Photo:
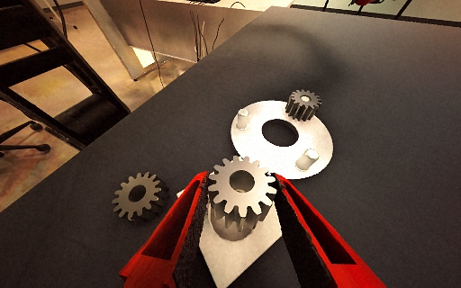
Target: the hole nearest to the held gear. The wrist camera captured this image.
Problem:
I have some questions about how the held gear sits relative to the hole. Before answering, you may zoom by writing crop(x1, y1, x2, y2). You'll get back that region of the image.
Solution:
crop(180, 120, 320, 260)
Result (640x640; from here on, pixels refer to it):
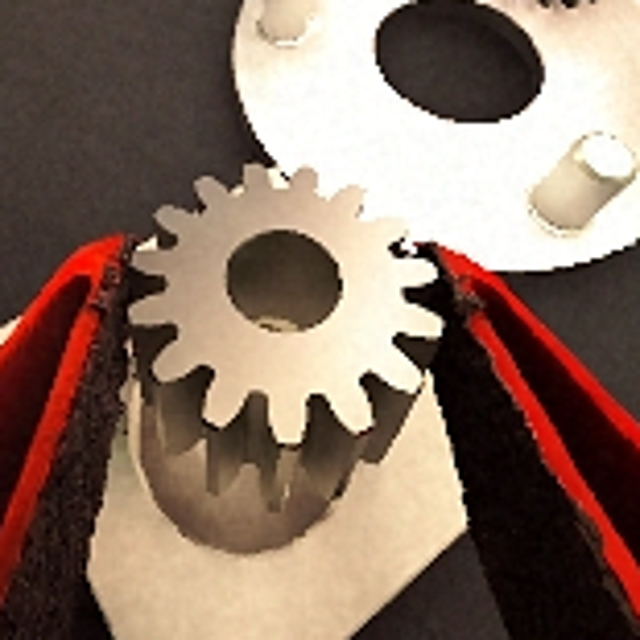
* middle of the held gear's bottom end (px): (271, 362)
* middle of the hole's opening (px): (244, 414)
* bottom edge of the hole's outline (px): (246, 556)
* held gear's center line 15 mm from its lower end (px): (278, 316)
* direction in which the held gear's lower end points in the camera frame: [-0.02, 0.73, 0.69]
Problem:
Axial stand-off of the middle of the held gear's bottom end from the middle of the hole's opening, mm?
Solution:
Can't tell exactly from nearly end-on: probably 16 to 31 mm. A look from the side would help.
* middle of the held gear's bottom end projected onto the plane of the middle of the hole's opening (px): (263, 396)
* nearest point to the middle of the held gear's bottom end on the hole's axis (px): (248, 384)
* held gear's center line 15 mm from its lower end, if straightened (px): (277, 336)
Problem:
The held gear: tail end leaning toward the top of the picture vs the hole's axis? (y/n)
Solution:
yes
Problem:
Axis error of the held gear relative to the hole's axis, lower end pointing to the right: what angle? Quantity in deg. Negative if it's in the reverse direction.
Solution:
-1
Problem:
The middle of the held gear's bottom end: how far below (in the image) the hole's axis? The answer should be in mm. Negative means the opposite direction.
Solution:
-3.3
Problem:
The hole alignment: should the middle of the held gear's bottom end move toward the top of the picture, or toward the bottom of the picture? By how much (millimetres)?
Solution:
3.3 mm down
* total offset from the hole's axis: 5.1 mm
